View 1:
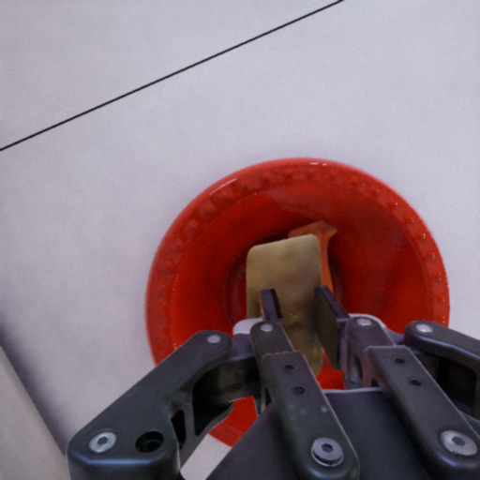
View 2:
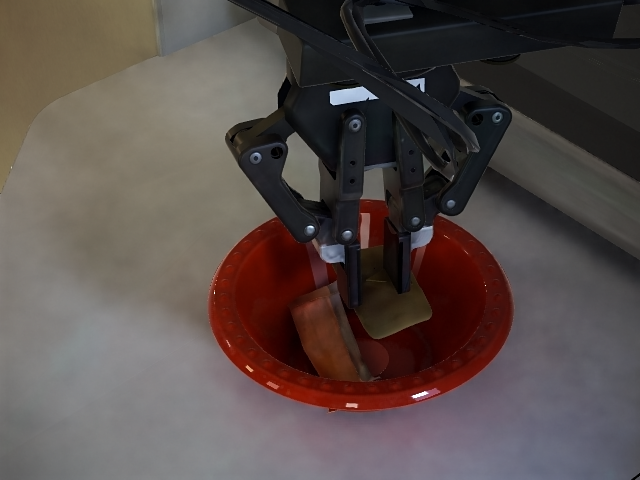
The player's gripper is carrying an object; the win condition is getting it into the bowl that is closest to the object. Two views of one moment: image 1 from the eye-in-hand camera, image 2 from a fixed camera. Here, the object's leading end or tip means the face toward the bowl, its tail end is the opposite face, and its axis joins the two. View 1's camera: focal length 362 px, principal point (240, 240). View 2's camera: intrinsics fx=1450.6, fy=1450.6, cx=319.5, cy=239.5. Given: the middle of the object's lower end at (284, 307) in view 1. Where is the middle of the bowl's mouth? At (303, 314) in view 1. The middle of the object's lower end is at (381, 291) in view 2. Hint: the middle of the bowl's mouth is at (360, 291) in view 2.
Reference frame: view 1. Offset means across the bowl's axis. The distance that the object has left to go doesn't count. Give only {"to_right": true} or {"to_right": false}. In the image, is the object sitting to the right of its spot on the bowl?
{"to_right": false}
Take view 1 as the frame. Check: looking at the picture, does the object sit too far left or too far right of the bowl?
Too far left
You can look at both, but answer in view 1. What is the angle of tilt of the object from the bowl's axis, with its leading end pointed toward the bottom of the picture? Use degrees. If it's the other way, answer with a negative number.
-1
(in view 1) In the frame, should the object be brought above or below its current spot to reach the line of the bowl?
Below
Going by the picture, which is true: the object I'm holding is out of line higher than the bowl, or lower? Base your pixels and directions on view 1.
higher
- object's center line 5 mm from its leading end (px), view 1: (286, 310)
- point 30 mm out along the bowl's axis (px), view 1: (322, 335)
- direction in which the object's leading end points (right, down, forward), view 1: [-0.08, -0.09, 0.99]
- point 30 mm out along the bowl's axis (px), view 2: (361, 244)
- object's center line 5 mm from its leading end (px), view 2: (381, 283)
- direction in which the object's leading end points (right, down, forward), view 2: [0.03, 0.78, 0.63]
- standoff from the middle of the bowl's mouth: 1.0 mm
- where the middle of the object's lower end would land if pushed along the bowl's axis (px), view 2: (381, 292)
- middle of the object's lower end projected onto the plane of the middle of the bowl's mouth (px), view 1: (283, 306)
